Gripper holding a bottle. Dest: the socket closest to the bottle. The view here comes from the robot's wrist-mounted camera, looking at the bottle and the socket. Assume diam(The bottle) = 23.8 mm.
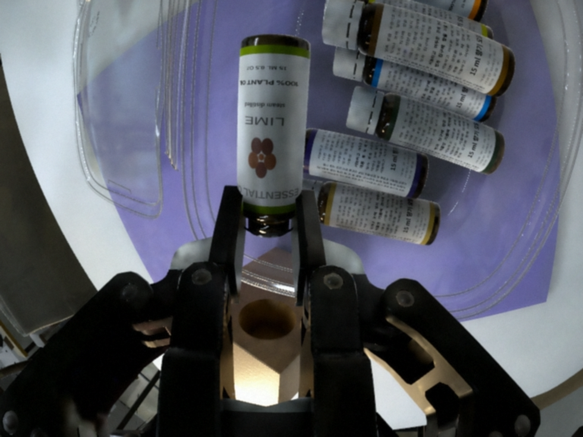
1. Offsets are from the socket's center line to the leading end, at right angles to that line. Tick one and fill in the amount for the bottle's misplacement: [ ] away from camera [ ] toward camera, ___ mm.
Away from camera, 2.3 mm
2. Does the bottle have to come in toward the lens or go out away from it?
in
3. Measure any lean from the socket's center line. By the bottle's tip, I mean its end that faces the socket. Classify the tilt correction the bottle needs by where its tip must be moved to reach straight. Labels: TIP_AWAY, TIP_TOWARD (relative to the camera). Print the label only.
TIP_AWAY
